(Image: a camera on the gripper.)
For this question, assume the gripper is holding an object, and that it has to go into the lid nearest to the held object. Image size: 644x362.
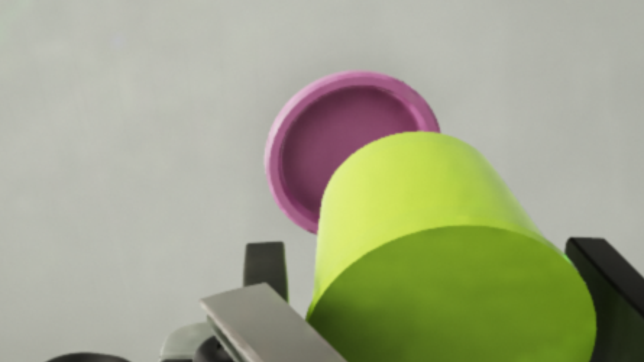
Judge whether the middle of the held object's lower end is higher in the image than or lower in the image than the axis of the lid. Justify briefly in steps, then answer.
Leading end at (410, 207), lid at (355, 157)
Gap along the axis ≈ 66.1 mm
Pushed straight in, it lands at (350, 134)
Its miss has a component of 23.8 px up in the image
Scale that way ≈ 3.47 px/mm
Offset = 23.8 / 3.47 = 6.9 mm
=> Higher
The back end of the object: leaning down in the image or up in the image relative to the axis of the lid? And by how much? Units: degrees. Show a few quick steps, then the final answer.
Leading end at (410, 207)
30 mm back along its center line: (440, 287)
If it were straight, that would be at (454, 259)
The difference has a component of 28.4 px down in the image
At about 5.32 px/mm, that's 28.4 / 5.32 = 5.3 mm
Its back end leans asin(5.3 / 30) = 10° that way, so its leading end points up in the image
=> Down, 10°
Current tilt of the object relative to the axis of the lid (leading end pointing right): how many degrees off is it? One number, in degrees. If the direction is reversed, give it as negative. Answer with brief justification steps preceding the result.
Leading end at (410, 207)
30 mm back along its center line: (440, 287)
If it were straight, that would be at (454, 259)
The difference has a component of 12.2 px left
At about 5.51 px/mm, that's 12.2 / 5.51 = 2.2 mm
Its back end leans asin(2.2 / 30) = 4° that way, so its leading end points right
=> 4
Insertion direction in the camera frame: [-0.13, -0.23, 0.96]
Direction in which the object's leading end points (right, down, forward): [-0.06, -0.40, 0.91]
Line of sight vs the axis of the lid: 19°
